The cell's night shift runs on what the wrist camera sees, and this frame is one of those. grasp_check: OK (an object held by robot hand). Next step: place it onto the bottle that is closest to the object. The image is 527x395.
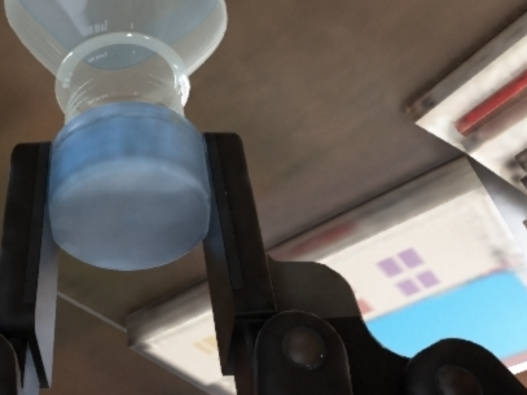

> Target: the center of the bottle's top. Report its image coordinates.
(125, 136)
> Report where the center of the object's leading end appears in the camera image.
(128, 160)
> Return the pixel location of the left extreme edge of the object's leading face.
(50, 164)
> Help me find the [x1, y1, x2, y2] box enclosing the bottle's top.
[65, 90, 186, 176]
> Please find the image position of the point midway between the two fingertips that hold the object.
(128, 165)
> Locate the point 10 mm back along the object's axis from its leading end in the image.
(130, 198)
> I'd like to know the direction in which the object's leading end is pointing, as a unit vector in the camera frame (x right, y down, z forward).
[-0.06, -0.63, 0.78]
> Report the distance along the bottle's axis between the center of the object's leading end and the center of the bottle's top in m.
0.0127 m
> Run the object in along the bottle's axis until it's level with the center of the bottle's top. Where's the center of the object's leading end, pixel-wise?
(126, 116)
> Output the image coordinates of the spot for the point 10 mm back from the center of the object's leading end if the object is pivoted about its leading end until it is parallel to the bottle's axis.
(131, 200)
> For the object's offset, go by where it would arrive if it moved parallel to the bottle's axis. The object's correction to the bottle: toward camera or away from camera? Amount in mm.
Away from camera, 6.0 mm.
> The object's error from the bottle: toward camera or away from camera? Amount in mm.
Toward camera, 6.0 mm.
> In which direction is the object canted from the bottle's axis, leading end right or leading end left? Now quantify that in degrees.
1° right
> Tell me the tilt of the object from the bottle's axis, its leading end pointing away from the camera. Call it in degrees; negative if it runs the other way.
+3
